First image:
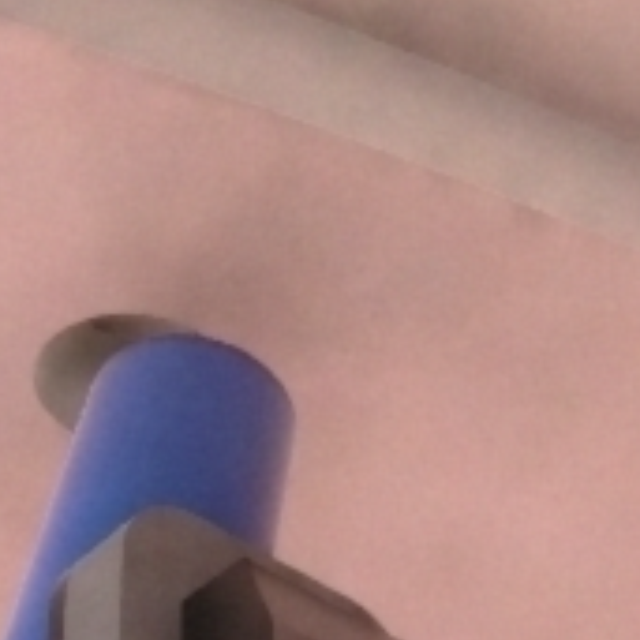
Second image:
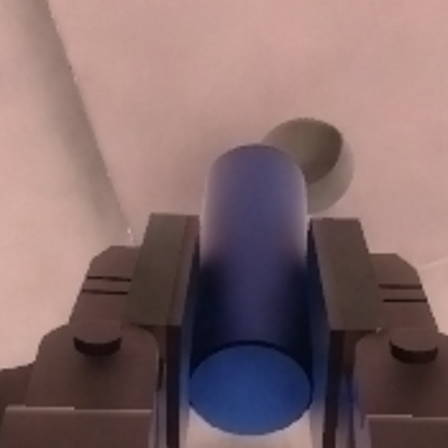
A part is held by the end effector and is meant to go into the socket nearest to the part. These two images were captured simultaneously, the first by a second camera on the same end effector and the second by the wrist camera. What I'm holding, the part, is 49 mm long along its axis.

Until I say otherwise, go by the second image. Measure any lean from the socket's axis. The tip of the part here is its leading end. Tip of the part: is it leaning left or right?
Right.
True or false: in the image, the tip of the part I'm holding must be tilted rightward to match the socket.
False
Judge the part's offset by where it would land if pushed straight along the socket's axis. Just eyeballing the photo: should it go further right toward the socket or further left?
It should go further right.
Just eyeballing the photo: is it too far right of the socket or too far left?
It's too far left.
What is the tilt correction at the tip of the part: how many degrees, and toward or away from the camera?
9° away from the camera
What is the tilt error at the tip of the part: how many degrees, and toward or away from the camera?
9° toward the camera
